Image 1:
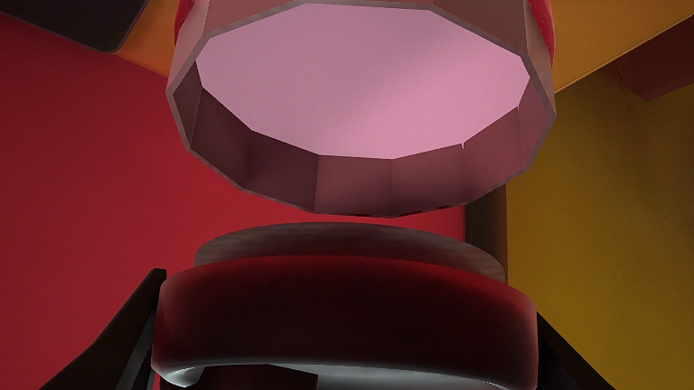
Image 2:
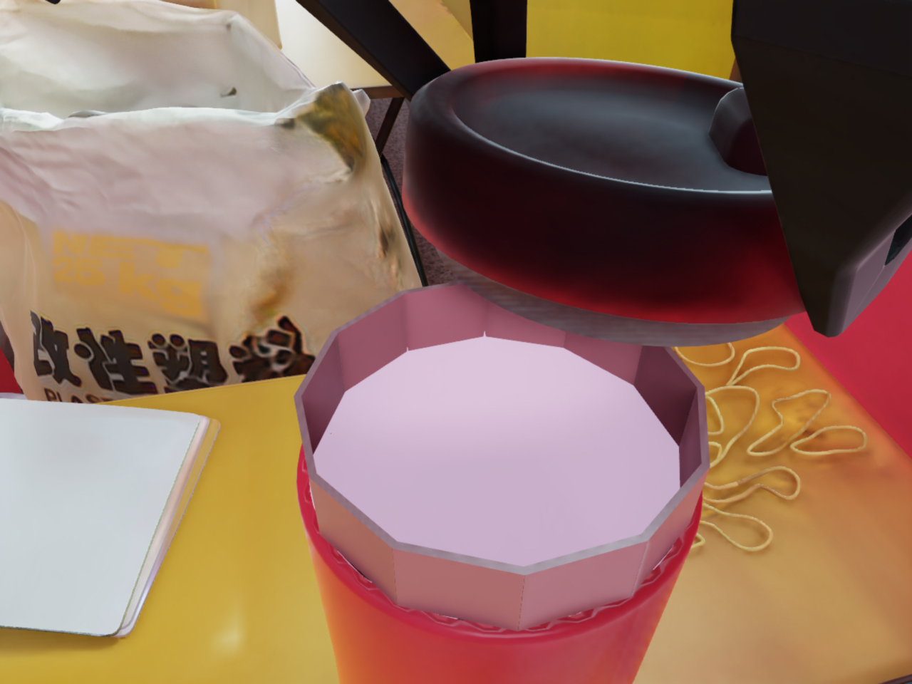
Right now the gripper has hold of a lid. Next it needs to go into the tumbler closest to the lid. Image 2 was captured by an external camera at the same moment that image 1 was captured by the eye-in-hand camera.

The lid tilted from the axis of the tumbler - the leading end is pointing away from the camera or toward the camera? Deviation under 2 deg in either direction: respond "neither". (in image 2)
Toward

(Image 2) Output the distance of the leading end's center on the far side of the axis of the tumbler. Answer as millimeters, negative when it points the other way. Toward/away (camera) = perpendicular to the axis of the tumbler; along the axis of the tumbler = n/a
+28.0

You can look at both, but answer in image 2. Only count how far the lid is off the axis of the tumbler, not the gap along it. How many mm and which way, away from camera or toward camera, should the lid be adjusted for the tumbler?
28.0 mm toward the camera.

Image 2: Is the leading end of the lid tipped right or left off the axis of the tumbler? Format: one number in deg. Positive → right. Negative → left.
-4

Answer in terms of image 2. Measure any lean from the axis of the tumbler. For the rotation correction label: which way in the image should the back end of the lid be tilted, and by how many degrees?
Left, 4°
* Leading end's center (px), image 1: [348, 272]
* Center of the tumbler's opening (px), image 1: [358, 132]
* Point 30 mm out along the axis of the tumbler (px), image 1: [352, 268]
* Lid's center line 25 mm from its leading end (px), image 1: [342, 381]
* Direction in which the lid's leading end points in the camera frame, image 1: [0.06, -0.93, 0.37]
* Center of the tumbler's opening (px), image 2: [501, 392]
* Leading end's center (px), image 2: [612, 246]
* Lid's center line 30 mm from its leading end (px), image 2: [648, 94]
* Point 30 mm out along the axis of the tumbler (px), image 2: [508, 257]
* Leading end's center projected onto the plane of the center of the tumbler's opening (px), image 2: [601, 315]
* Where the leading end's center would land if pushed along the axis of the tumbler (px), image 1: [351, 207]

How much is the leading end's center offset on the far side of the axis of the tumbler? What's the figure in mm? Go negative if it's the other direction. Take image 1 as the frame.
+33.3

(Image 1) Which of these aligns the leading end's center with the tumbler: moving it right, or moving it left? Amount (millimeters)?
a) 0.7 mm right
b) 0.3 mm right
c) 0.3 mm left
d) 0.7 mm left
a
